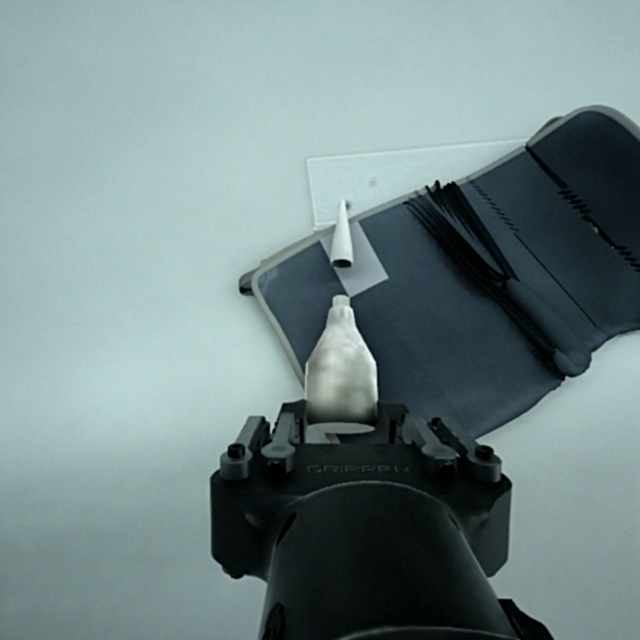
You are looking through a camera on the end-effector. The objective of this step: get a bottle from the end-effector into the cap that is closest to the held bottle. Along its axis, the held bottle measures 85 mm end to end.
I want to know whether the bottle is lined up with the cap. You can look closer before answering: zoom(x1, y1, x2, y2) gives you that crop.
zoom(240, 230, 400, 390)
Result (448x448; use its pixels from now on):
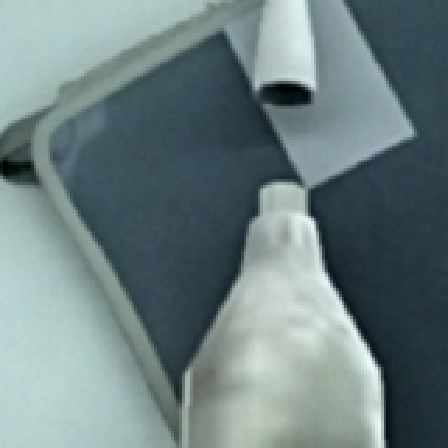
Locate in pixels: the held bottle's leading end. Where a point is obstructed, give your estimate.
(283, 193)
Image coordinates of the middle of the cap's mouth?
(285, 95)
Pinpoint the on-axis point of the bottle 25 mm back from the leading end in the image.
(282, 288)
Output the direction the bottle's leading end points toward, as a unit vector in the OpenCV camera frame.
[0.03, -0.90, 0.43]
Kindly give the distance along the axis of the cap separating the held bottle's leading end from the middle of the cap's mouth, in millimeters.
26.1
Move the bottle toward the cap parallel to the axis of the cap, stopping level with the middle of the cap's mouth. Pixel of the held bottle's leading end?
(284, 95)
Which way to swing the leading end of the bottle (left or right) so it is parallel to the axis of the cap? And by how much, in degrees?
0°
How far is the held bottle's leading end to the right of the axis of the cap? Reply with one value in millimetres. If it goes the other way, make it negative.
-0.2
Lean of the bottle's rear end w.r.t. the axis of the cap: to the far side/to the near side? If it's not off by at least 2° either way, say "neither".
near side
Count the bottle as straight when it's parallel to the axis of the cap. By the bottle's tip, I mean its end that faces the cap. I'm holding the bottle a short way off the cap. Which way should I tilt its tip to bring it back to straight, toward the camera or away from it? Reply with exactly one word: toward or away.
toward
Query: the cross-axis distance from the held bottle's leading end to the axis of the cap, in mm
0.2
